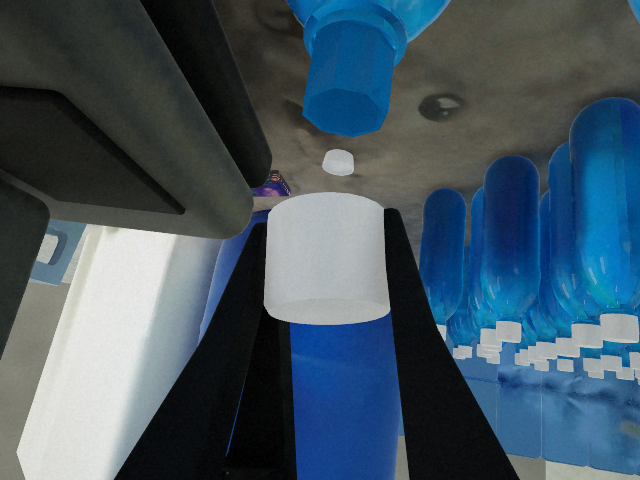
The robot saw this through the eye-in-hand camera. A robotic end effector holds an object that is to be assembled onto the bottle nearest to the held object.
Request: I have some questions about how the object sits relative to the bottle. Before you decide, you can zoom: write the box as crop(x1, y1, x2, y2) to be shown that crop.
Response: crop(110, 10, 490, 390)
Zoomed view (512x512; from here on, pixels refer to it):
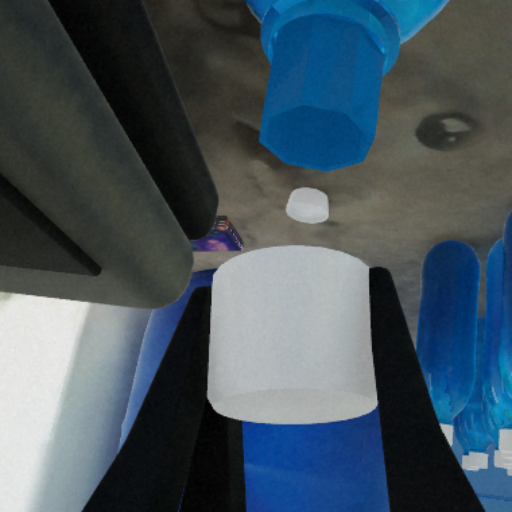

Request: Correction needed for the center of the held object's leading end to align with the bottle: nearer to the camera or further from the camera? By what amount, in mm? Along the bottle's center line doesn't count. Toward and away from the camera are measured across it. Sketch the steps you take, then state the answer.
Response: Leading end at [292, 284], bottle at [315, 139]
Gap along the axis ≈ 34.1 mm
Pushed straight on, it lands at [315, 132]
Its miss has a component of 6.8 px nearer to the camera
Scale that way ≈ 2.79 px/mm
Offset = 6.8 / 2.79 = 2.4 mm
=> Further, 2.4 mm

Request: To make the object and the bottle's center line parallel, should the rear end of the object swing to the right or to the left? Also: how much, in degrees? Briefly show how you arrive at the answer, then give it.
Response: Leading end at [292, 284]
20 mm back along its center line: [294, 386]
If it were straight, that would be at [277, 387]
The difference has a component of 16.5 px to the right
At about 5.56 px/mm, that's 16.5 / 5.56 = 3.0 mm
Its rear end leans asin(3.0 / 20) = 9° that way, so its leading end points to the left
=> Left, 9°

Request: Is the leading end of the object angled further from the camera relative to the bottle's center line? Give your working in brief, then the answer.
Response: Leading end at [292, 284]
20 mm back along its center line: [294, 386]
If it were straight, that would be at [277, 387]
The difference has a component of 1.8 px nearer to the camera
At about 0.86 px/mm, that's 1.8 / 0.86 = 2.1 mm
Its rear end leans asin(2.1 / 20) = 6° that way, so its leading end points further from the camera
=> Yes

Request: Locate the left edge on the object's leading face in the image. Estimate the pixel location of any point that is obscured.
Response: [212, 283]

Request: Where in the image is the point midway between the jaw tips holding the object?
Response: [294, 287]

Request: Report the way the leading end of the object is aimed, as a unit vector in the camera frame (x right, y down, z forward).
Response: [-0.01, -0.92, 0.38]

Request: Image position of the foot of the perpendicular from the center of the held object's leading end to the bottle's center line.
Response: [292, 288]
